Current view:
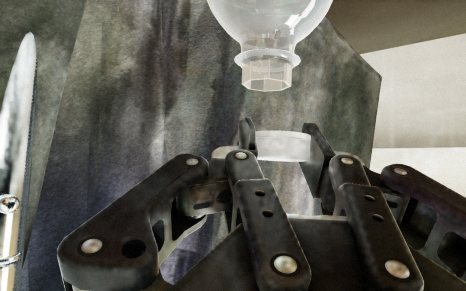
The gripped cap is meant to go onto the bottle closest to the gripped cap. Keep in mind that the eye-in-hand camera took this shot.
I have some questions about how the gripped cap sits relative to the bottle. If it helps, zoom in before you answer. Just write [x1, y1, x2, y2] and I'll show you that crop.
[220, 60, 370, 210]
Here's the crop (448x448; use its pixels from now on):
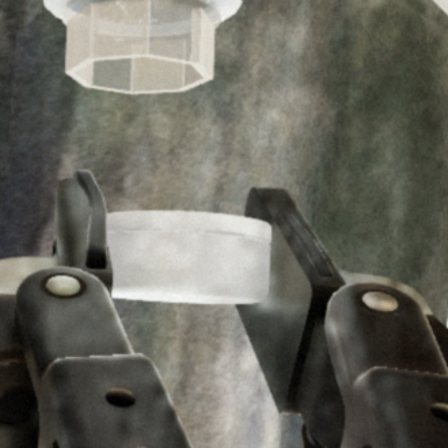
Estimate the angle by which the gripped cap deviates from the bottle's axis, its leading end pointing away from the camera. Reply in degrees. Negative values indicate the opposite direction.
0
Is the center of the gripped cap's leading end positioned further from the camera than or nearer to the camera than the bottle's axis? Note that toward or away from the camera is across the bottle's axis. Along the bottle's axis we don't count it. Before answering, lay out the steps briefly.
Leading end at x=180, y=222, bottle at x=139, y=75
Gap along the axis ≈ 22.6 mm
Pushed straight on, it lands at x=184, y=85
Its miss has a component of 9.1 px further from the camera
Scale that way ≈ 1.69 px/mm
Offset = 9.1 / 1.69 = 5.4 mm
=> further
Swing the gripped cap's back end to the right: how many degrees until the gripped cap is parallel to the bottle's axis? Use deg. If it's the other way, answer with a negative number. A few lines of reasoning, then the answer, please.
Leading end at x=180, y=222
10 mm back along its center line: x=177, y=284
If it were straight, that would be at x=178, y=284
The difference has a component of 0.8 px to the left
At about 6.31 px/mm, that's 0.8 / 6.31 = 0.1 mm
Its back end leans asin(0.1 / 10) = 1° that way, so its leading end points to the right
=> 1
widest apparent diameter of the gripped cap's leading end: 180 px
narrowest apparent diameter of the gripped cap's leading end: 23 px
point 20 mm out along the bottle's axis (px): x=135, y=200
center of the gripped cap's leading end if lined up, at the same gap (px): x=134, y=217
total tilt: 1 degree
